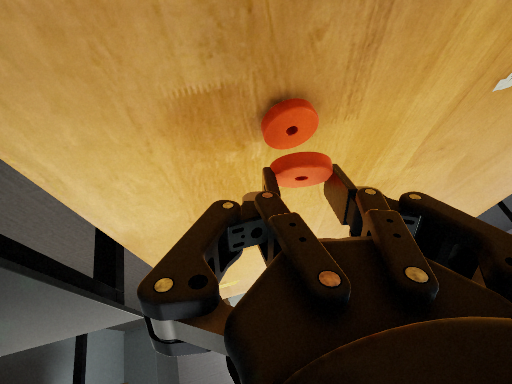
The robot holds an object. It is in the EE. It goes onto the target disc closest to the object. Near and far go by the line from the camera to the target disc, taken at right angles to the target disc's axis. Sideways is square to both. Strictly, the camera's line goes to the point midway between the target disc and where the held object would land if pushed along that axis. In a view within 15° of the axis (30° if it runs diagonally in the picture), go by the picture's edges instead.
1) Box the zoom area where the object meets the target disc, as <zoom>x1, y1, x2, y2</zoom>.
<zoom>240, 80, 380, 220</zoom>
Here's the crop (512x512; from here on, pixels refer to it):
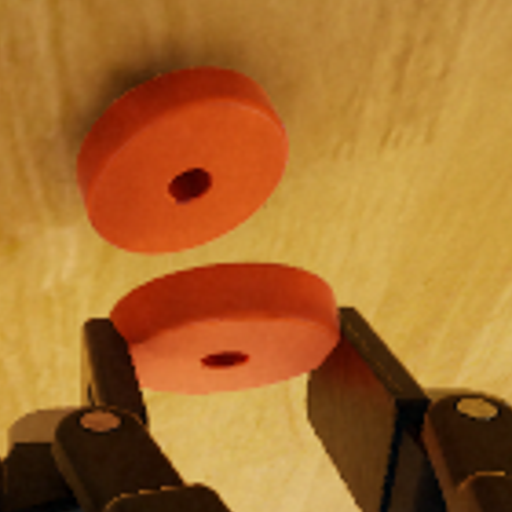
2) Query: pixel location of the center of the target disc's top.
x=190, y=186
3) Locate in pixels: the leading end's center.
x=219, y=307
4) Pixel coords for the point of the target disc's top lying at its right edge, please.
x=290, y=139
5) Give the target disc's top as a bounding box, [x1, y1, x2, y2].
[88, 102, 290, 257]
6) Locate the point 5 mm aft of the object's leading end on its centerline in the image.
x=221, y=335
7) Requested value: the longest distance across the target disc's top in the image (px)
217
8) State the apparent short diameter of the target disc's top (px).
136
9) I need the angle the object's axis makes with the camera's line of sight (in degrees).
68
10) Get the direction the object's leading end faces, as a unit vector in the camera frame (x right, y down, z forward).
[-0.05, -0.96, 0.29]
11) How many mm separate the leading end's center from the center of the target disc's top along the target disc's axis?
24 mm
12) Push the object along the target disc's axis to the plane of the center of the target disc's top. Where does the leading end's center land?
x=174, y=204
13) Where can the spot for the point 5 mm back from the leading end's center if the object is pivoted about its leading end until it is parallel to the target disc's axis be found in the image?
x=229, y=330
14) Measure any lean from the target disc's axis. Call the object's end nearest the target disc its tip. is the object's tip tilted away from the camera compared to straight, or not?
no
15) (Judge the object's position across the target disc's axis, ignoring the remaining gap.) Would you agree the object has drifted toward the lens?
No
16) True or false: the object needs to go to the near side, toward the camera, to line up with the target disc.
True
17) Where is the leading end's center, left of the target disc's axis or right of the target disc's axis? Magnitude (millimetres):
4 mm left
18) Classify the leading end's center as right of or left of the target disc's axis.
left
